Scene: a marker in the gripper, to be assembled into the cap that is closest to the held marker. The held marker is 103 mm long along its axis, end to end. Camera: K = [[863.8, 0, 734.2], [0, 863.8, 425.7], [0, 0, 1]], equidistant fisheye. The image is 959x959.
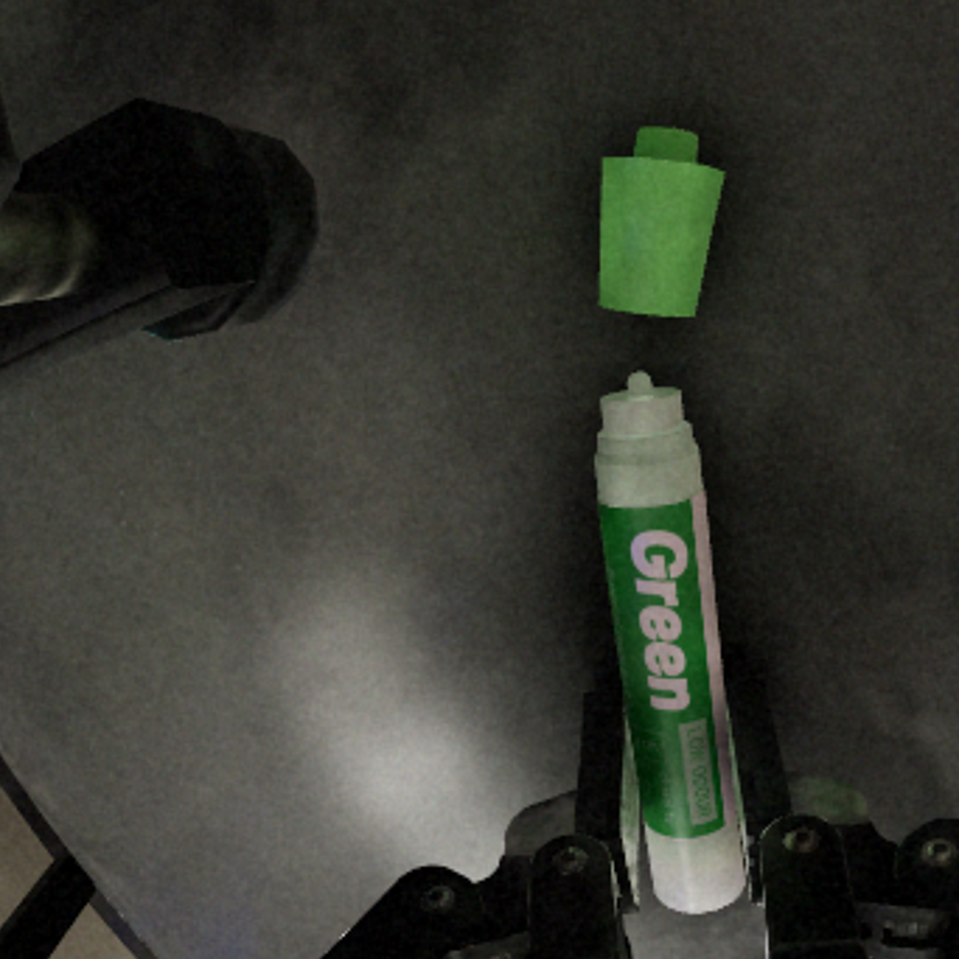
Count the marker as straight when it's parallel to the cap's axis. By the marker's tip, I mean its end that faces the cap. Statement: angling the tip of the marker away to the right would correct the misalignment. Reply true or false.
true
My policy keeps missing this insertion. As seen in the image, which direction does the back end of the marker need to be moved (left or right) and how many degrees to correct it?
Left, 12 degrees
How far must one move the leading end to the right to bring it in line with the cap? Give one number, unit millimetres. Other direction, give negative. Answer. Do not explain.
0.3
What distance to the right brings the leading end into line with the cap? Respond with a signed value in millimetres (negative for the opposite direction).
0.3
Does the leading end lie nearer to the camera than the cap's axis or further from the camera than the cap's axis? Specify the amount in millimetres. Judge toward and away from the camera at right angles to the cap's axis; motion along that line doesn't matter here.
Hard to tell from this view: somewhere between 13.0 mm nearer and 7.0 mm further. A closer look or another angle would help.
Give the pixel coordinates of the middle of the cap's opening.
(647, 309)
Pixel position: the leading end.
(638, 371)
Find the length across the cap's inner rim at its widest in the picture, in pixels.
88
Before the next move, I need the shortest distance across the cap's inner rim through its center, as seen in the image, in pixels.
8
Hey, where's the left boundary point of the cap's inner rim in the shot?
(603, 305)
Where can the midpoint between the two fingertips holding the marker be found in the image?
(680, 728)
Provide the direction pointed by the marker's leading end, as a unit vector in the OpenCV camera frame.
[-0.08, -0.98, -0.19]
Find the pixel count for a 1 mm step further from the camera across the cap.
0.6
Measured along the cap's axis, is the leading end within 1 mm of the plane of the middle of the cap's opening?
No
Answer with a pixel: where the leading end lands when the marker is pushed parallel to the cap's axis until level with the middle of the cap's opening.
(645, 309)
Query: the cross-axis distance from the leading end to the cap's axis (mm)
0.7
